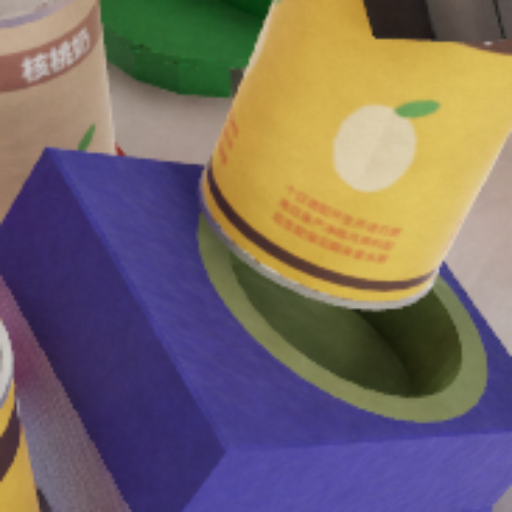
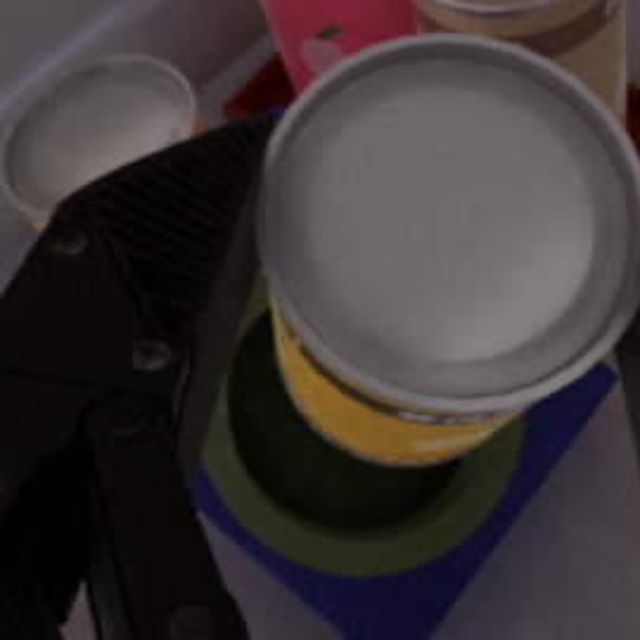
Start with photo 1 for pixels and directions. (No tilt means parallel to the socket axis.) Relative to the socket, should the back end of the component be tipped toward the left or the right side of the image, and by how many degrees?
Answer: Toward the right side, 9.0 degrees
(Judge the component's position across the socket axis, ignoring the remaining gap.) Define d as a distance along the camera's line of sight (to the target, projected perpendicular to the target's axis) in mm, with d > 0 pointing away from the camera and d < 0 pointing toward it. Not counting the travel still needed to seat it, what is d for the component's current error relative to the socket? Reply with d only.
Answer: 9.5
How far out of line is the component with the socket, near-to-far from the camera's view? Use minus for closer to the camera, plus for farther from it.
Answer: +9.5 mm
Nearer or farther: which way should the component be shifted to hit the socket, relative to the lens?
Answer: Nearer
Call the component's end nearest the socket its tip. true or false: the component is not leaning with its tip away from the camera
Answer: false
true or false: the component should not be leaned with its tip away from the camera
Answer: true
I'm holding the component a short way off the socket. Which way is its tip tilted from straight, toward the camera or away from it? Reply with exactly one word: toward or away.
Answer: away
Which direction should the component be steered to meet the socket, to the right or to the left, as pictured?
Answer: It should be steered to the right.
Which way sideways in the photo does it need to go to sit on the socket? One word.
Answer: right
